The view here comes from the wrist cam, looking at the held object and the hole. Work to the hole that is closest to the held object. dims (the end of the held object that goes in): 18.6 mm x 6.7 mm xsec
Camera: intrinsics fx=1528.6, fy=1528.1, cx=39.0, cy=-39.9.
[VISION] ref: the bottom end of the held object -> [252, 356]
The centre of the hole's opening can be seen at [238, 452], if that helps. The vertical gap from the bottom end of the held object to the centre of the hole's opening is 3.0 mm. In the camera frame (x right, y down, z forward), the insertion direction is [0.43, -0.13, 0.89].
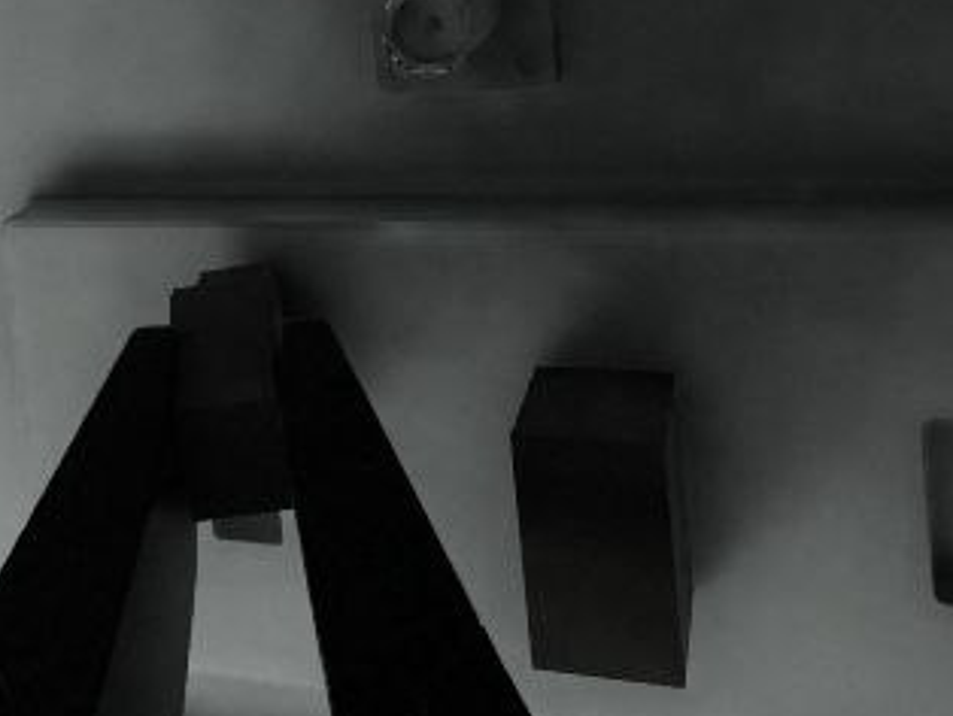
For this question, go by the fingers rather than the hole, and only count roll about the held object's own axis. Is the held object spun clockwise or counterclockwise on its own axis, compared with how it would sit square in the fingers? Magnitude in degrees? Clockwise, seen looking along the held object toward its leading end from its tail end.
6° counterclockwise
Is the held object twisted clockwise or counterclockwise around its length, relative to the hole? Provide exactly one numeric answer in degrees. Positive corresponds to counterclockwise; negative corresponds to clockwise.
6
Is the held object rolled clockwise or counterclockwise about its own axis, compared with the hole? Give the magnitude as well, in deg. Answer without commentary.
6° counterclockwise
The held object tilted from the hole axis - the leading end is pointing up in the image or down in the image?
Down
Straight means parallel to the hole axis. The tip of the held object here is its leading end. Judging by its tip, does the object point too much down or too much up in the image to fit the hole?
down
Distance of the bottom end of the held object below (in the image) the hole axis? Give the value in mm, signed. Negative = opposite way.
-12
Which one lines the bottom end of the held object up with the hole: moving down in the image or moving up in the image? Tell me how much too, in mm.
12 mm down
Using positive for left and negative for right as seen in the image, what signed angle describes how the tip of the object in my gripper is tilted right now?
14°
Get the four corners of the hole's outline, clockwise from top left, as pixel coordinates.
[193, 359], [263, 362], [283, 545], [214, 538]
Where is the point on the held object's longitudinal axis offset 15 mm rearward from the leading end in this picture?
[242, 412]
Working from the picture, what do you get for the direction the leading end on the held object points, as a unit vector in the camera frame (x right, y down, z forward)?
[0.19, -0.09, 0.98]
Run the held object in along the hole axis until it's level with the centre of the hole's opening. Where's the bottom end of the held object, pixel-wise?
[261, 345]
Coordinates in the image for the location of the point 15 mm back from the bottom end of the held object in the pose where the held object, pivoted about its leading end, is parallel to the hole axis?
[202, 414]
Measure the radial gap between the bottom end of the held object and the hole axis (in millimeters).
12
